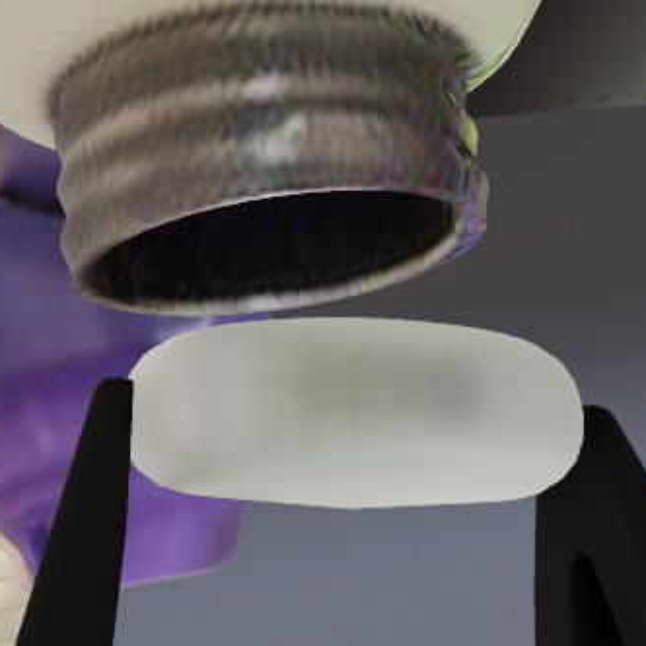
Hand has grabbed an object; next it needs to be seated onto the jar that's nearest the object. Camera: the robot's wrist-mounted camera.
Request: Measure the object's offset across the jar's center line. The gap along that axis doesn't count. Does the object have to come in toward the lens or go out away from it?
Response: in
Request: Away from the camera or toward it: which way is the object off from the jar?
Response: away
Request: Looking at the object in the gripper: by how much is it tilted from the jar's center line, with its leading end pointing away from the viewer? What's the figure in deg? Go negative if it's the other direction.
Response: -1
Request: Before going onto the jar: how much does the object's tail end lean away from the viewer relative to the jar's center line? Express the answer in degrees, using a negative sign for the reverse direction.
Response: 1
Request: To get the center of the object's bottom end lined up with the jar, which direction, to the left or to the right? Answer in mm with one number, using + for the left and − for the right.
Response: 6
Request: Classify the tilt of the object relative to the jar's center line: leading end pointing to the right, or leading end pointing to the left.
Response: Right
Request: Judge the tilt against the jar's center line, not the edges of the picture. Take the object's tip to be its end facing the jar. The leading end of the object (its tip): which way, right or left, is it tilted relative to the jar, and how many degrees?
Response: Right, 10°
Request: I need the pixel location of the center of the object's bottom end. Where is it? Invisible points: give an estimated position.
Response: (352,352)
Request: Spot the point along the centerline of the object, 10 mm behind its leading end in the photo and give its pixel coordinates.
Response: (351,443)
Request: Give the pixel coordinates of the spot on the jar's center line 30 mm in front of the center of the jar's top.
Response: (323,533)
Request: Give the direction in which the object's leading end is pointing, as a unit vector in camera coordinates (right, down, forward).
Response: [0.02, -0.93, 0.36]
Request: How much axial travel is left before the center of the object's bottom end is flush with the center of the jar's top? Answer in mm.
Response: 11 mm
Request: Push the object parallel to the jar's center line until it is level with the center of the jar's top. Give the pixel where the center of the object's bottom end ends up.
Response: (337,258)
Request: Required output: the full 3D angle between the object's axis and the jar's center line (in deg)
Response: 10°
